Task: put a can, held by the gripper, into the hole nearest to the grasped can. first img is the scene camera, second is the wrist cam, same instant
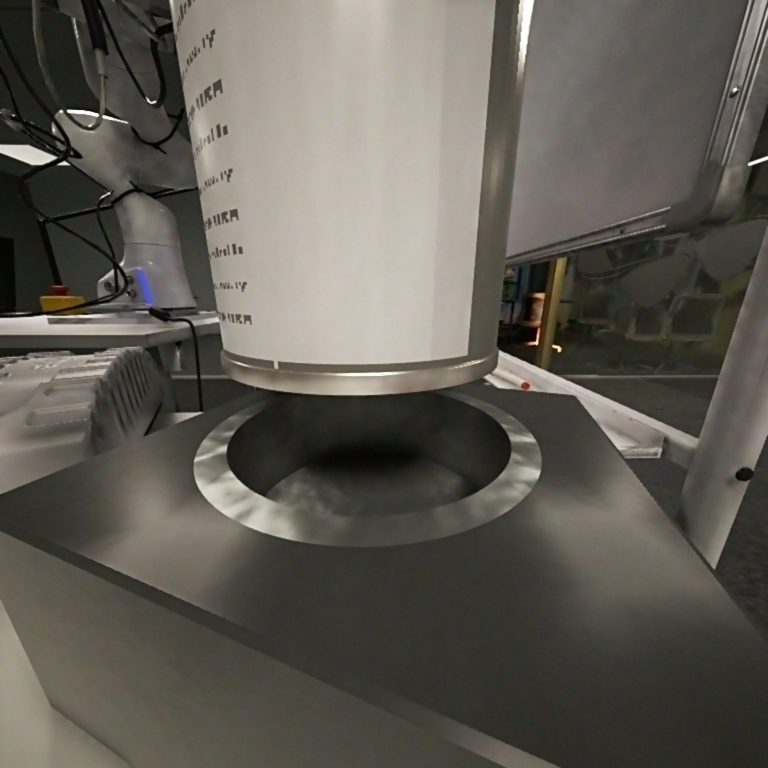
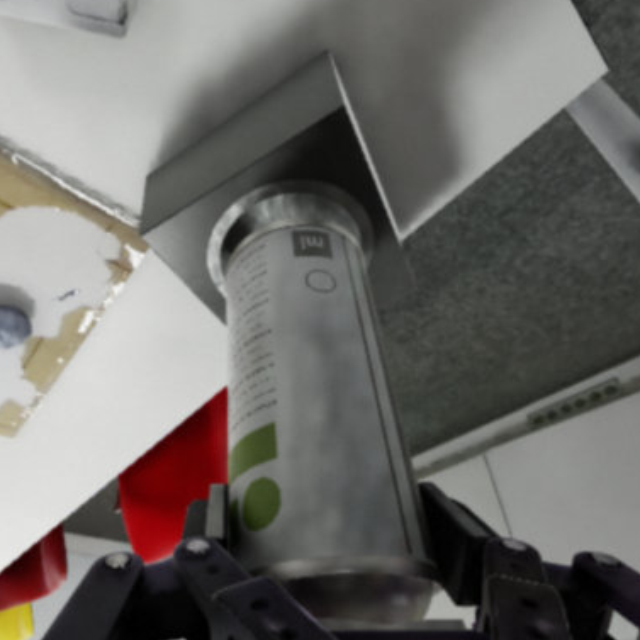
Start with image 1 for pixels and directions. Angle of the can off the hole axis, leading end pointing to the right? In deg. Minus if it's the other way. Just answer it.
0
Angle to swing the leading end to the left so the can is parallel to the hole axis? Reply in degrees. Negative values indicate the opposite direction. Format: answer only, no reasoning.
0
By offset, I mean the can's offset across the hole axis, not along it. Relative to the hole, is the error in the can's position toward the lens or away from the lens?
Away from the lens
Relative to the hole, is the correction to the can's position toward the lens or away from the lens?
Toward the lens
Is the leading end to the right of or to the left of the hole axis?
left
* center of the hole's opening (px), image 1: [371, 425]
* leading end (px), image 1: [363, 354]
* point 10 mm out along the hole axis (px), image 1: [371, 389]
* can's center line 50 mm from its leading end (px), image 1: [358, 121]
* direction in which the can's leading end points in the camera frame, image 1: [0.00, 0.96, 0.29]
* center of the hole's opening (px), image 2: [289, 259]
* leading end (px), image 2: [294, 279]
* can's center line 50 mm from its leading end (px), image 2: [304, 363]
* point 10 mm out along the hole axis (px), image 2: [291, 272]
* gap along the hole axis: 18.6 mm
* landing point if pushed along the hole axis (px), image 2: [290, 253]
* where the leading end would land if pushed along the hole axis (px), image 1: [364, 420]
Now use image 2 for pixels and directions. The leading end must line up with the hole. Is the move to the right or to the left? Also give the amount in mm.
left, 0.9 mm
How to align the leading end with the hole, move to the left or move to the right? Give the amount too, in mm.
left, 0.9 mm
